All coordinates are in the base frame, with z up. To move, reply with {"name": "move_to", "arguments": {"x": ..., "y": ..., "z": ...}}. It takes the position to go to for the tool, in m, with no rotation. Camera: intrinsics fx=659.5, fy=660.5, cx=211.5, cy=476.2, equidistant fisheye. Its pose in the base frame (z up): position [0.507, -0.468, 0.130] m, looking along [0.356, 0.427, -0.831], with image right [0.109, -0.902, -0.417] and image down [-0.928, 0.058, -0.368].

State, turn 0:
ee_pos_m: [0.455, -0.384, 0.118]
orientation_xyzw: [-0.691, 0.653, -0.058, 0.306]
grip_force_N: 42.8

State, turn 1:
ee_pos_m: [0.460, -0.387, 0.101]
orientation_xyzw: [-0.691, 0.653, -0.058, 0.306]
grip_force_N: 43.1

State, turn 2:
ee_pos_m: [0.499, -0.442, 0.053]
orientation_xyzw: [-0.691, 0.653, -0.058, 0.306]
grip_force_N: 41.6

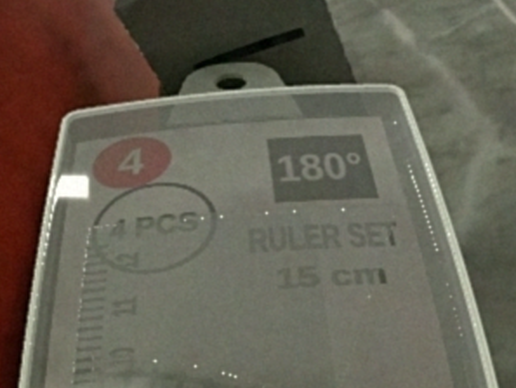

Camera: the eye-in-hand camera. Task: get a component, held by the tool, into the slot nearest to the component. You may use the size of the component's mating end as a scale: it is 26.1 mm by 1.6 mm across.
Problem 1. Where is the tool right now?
[0.499, -0.442, 0.053]

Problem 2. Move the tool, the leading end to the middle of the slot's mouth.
{"name": "move_to", "arguments": {"x": 0.503, "y": -0.446, "z": 0.053}}

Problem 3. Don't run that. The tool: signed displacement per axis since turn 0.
[0.044, -0.058, -0.065]

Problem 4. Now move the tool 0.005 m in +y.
{"name": "move_to", "arguments": {"x": 0.499, "y": -0.437, "z": 0.053}}
